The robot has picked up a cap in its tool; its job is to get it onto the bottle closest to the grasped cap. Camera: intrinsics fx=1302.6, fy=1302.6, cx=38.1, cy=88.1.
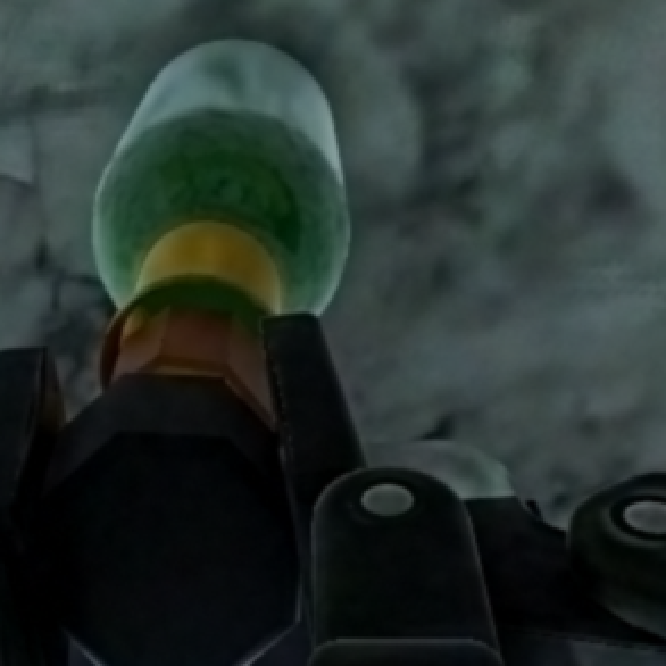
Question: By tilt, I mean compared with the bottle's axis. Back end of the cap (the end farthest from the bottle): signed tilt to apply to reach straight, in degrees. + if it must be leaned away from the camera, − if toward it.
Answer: 5.6°
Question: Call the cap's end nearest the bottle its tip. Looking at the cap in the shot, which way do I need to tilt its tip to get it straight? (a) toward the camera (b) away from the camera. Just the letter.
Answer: a
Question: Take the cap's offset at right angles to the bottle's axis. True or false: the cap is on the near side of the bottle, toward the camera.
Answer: True
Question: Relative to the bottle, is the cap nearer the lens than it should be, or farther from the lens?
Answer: Nearer
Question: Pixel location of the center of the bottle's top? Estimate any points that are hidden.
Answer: [185, 435]
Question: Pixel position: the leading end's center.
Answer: [169, 478]
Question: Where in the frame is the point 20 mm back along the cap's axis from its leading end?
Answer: [169, 561]
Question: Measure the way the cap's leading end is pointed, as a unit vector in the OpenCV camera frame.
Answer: [0.10, -0.10, 0.99]
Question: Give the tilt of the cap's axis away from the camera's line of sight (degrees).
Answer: 22.3°
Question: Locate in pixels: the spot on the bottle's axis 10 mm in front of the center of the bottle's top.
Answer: [179, 472]
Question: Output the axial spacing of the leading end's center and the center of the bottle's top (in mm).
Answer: 17.8 mm
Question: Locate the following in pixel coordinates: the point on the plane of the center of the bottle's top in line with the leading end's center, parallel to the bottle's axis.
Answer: [181, 410]
